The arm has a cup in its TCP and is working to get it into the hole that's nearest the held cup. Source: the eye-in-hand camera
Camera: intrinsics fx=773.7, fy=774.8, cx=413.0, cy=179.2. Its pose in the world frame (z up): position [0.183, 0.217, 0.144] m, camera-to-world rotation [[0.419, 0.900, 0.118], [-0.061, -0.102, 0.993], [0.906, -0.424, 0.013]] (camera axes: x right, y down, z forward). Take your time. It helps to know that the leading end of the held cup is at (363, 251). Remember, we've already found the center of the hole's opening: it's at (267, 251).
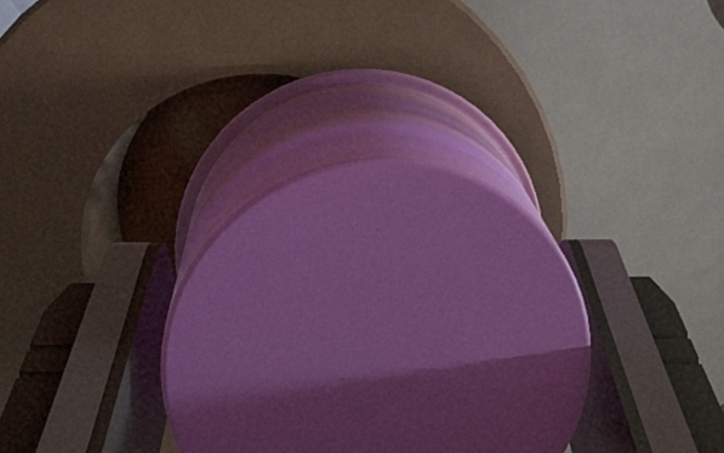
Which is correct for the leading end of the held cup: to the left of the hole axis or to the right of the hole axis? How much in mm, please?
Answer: 18 mm right
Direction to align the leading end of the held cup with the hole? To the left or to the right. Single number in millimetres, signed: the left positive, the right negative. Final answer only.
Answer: +18
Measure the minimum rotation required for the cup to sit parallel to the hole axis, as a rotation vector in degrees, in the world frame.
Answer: [0, 0, 5]
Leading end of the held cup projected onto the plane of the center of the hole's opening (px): (360, 239)
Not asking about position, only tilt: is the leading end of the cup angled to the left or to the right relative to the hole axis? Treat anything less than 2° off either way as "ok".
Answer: ok
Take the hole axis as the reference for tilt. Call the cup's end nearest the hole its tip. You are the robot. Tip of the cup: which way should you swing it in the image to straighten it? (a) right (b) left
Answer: b
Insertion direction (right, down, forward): [-0.13, -0.26, 0.96]
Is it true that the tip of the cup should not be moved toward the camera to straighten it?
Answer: No
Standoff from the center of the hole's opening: 7 mm
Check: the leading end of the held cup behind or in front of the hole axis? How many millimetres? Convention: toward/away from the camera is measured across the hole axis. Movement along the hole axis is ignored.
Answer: 2 mm in front
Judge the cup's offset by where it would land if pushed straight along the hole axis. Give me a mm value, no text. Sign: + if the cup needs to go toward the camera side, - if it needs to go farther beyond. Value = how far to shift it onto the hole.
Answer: -2
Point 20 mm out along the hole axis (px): (262, 292)
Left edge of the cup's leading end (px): (178, 257)
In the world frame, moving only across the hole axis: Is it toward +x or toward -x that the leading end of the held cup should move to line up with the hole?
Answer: -x
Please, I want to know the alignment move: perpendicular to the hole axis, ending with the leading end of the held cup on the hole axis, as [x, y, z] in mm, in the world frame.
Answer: [-5.8, -1.0, -17.2]
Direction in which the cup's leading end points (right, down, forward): [-0.11, -0.18, 0.98]
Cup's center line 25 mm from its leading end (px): (370, 294)
